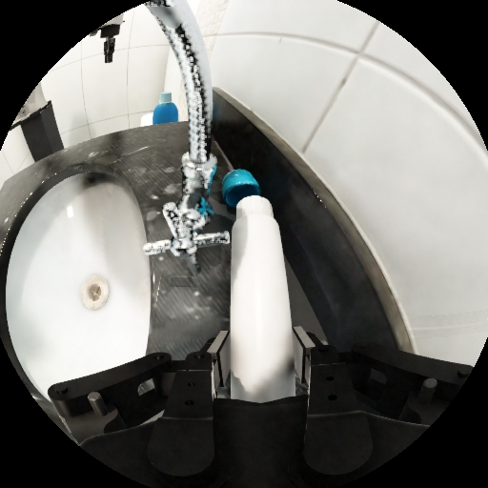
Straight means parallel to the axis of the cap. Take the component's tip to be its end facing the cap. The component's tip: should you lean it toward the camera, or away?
toward
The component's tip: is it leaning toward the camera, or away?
away
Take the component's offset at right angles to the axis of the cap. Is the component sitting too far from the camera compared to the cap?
No
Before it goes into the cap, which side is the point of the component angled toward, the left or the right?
It's angled toward the right.
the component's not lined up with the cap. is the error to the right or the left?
to the right
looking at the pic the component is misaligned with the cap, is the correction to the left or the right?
to the left
